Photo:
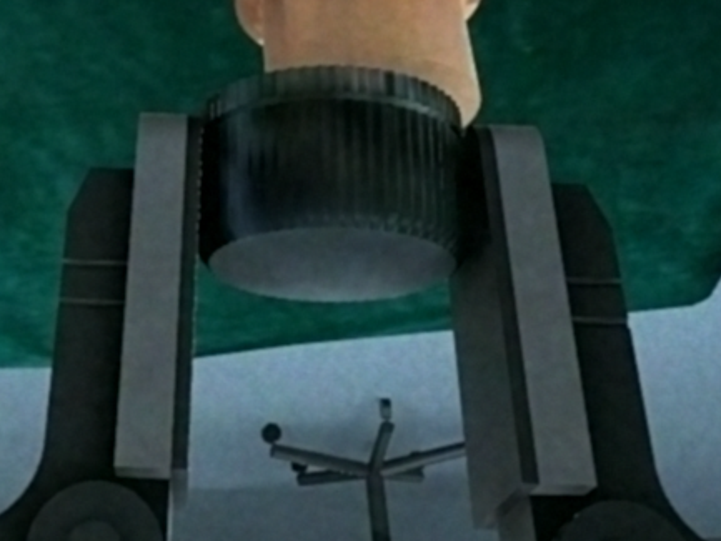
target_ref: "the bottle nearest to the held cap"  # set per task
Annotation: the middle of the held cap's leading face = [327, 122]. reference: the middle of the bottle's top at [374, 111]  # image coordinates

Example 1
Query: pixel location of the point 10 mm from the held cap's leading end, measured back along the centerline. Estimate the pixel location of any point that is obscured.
[329, 205]
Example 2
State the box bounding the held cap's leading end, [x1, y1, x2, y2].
[197, 64, 460, 170]
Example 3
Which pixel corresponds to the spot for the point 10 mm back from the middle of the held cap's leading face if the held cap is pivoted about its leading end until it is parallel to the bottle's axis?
[336, 202]
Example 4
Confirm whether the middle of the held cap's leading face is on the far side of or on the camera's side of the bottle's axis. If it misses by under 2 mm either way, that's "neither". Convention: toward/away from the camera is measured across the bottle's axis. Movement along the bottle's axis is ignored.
camera's side
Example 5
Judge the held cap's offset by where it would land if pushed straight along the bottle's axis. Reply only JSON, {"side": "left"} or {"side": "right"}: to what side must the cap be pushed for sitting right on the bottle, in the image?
{"side": "right"}
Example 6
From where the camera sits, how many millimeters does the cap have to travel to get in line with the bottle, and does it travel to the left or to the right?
5.4 mm, to the right
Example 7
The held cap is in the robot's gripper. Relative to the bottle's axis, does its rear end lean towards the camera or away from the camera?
away
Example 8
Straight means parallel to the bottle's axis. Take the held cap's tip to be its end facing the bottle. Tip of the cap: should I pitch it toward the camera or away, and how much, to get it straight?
Away, 4°
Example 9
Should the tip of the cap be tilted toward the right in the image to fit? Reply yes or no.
no
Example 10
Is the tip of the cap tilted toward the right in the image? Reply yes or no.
yes
